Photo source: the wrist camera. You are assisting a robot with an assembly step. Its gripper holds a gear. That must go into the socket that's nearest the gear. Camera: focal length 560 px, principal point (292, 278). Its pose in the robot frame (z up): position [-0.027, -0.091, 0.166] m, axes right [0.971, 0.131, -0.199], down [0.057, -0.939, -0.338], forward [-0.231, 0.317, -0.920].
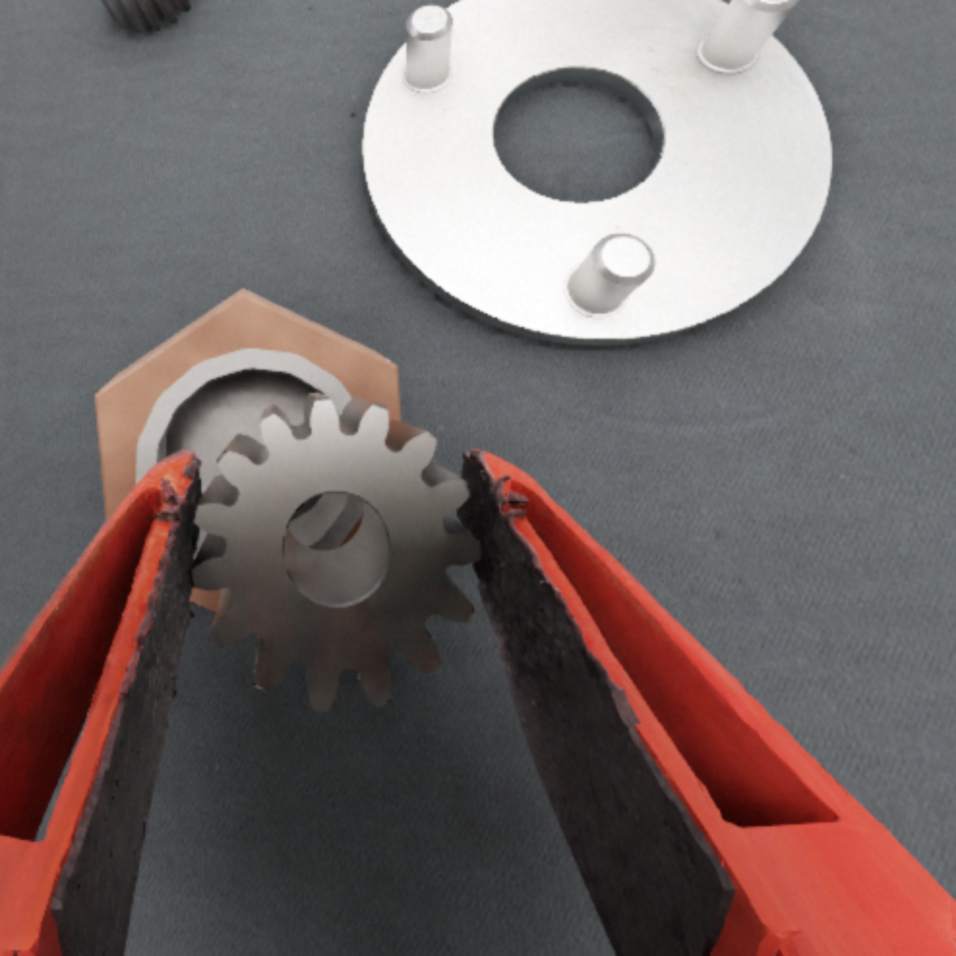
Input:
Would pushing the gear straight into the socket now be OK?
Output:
Not yet. Swing the gear's back end 12° away from the camera, pivoting on its leading end. Shift the gear 1.15 cm left and 0.41 cm towards the camera. Then slide it straight in.

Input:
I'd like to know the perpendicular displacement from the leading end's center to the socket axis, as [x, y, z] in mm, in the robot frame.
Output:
[-11.5, -0.4, 4.0]

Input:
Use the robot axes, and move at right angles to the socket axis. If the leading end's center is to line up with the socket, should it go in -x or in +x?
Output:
-x

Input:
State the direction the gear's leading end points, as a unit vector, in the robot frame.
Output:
[-0.24, 0.14, -0.96]

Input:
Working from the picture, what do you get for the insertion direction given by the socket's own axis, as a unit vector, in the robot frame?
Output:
[-0.32, 0.33, -0.89]

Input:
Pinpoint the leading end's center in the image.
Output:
(323, 507)

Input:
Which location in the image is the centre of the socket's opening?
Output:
(256, 467)

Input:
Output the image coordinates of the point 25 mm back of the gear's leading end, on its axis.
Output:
(336, 546)

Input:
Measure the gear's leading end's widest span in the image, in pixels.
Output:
237 px

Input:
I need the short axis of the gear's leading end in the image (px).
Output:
223 px

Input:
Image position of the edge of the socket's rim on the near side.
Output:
(236, 370)

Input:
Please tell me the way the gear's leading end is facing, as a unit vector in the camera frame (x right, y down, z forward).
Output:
[-0.02, 0.18, 0.98]

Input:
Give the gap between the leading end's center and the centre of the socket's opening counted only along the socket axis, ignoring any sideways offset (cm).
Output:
1.74 cm

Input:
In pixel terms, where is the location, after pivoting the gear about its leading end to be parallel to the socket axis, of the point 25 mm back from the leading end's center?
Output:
(348, 583)

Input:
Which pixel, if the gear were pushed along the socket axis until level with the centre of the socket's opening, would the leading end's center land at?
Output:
(311, 472)

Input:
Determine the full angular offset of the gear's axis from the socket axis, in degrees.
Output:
12°
